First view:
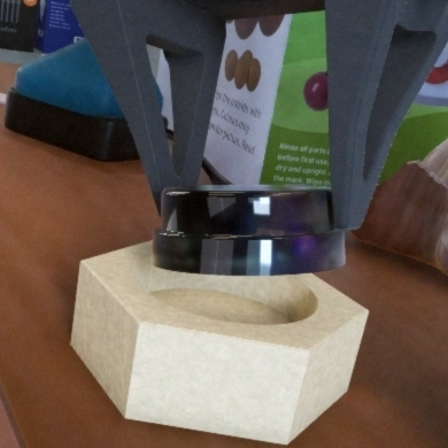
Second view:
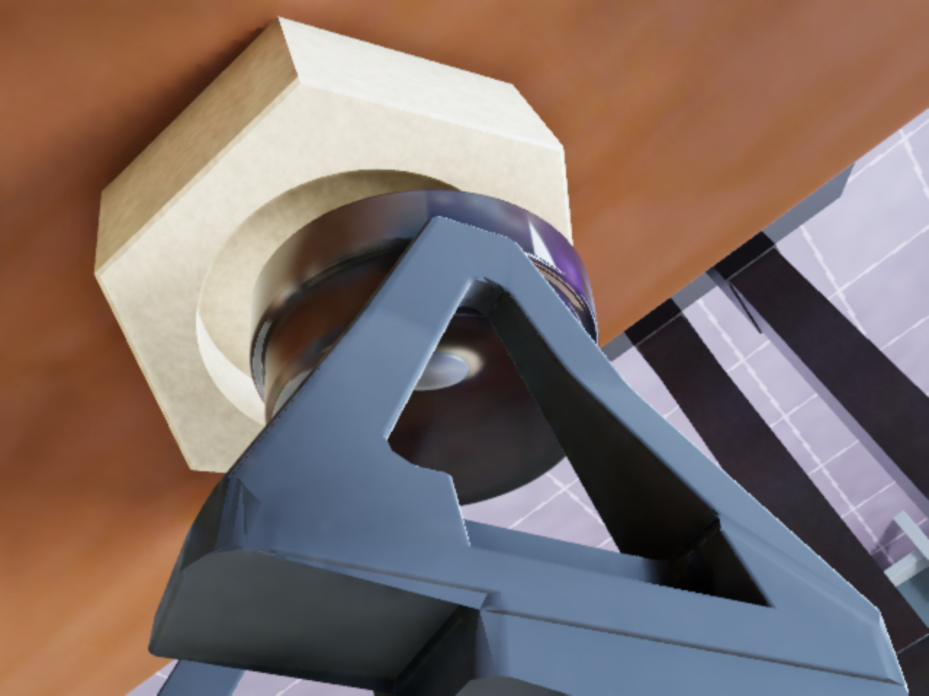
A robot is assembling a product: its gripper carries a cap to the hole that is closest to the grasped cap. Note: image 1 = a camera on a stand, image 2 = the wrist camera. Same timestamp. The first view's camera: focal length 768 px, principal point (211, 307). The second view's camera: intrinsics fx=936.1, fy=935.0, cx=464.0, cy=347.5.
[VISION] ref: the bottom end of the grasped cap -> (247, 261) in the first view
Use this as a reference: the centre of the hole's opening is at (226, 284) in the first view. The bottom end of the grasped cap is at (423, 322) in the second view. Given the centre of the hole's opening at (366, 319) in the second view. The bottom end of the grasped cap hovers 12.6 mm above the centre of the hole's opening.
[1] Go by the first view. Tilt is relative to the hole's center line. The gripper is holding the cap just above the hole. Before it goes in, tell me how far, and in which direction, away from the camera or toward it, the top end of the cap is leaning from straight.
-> 10.3 degrees, away from the camera
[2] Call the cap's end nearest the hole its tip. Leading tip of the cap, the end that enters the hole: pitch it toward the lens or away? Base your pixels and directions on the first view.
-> Away
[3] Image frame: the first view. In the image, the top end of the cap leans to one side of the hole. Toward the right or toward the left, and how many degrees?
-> Toward the left, 11.1°
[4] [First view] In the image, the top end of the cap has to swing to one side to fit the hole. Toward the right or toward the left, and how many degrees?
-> Toward the right, 11.1°
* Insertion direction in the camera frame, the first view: [-0.17, 0.91, 0.37]
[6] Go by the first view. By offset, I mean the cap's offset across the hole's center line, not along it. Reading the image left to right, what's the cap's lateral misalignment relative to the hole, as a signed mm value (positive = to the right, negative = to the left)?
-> +6 mm
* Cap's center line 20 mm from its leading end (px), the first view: (248, 199)
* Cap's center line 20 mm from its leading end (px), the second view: (431, 409)
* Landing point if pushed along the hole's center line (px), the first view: (240, 297)
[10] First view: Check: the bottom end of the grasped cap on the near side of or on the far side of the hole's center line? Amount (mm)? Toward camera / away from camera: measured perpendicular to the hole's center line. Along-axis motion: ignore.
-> Near side, 9 mm
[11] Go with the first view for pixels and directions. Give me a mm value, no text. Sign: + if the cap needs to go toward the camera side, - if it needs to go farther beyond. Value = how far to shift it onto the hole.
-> -9
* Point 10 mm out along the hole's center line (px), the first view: (231, 257)
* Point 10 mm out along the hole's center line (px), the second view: (375, 349)
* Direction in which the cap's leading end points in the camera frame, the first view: [0.00, 0.98, 0.19]
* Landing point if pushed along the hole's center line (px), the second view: (408, 286)
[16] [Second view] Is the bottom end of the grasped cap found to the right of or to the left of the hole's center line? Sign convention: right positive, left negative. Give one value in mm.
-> 10
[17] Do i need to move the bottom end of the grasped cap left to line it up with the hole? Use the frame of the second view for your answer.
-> Yes
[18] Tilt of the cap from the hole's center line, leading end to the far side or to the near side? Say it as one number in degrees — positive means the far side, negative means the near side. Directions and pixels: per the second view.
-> -9.7
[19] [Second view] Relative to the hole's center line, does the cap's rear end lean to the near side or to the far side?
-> Far side
